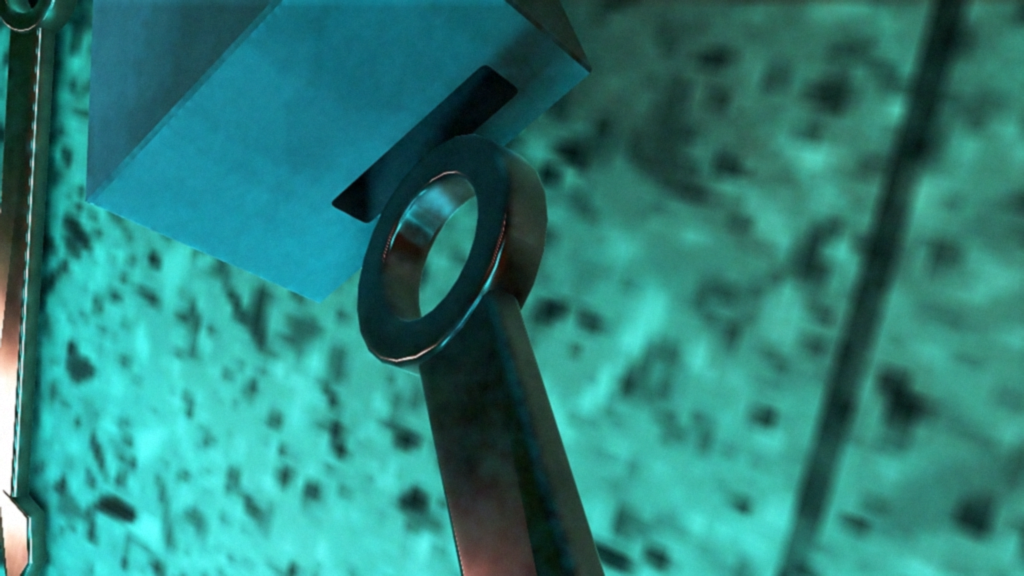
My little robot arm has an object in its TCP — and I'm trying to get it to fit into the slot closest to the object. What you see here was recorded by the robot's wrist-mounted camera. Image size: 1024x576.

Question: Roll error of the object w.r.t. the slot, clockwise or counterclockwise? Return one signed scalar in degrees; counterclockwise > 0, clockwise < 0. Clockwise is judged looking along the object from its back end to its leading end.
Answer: 7
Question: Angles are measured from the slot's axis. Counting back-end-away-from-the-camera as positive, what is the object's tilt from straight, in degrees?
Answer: -5 degrees
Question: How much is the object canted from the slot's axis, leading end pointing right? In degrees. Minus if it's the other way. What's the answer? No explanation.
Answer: 1
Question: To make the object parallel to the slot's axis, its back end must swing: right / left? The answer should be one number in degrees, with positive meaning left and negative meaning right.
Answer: -1
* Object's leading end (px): [427, 180]
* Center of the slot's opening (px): [422, 149]
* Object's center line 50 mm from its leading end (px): [502, 471]
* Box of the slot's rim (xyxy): [329, 62, 520, 224]
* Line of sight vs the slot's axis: 43°
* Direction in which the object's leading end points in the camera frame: [-0.22, -0.70, 0.68]
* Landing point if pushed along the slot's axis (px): [418, 149]
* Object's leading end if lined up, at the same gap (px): [430, 179]
